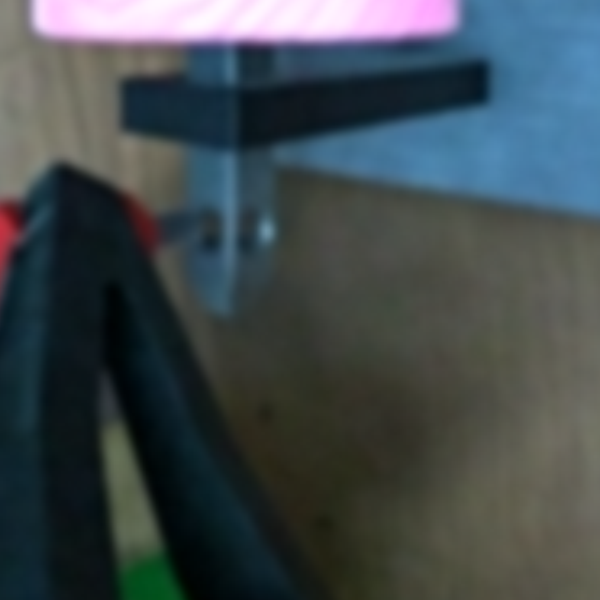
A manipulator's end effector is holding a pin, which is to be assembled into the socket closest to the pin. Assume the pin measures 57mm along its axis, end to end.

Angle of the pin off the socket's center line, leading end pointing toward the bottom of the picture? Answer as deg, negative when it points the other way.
0

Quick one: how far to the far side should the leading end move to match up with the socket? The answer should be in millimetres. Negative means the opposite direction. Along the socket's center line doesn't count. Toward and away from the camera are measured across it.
3.2

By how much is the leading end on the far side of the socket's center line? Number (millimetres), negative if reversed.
-3.2

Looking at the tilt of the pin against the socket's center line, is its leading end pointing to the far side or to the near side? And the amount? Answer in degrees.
Far side, 20 degrees

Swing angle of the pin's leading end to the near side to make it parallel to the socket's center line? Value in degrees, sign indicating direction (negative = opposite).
20
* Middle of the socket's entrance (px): (208, 229)
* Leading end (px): (198, 222)
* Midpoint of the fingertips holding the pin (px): (32, 201)
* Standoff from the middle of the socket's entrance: 4.7 mm
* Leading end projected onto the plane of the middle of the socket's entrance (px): (218, 218)
